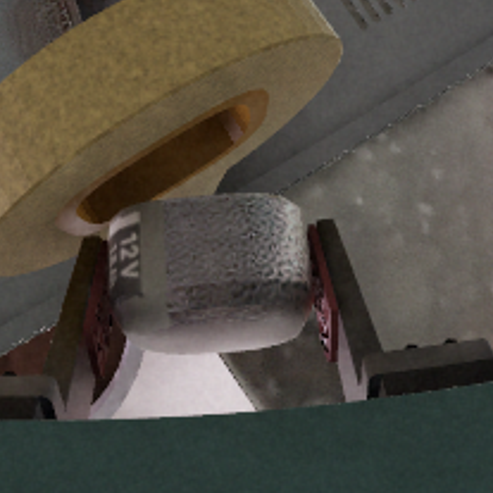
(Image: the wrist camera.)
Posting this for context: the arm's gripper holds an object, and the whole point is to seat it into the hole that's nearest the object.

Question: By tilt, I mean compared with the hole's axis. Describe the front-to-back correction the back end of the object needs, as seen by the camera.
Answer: Leaning away from the camera

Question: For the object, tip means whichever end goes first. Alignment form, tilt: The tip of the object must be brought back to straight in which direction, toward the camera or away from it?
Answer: The tip must be brought back 19° toward the camera.

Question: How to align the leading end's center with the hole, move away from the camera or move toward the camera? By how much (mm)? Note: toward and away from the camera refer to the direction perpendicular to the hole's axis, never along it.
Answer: Can't tell exactly from this view: probably between 9 mm toward and 4 mm away. A closer look or another angle would help.

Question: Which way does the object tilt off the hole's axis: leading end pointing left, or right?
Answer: right

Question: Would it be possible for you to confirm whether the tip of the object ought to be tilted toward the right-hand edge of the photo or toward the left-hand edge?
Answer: It ought to be tilted toward the left-hand edge.
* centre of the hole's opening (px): (166, 168)
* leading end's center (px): (207, 231)
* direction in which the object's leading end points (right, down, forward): [-0.07, -0.86, 0.50]
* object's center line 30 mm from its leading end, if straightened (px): (265, 322)
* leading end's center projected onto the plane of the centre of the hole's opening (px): (167, 168)
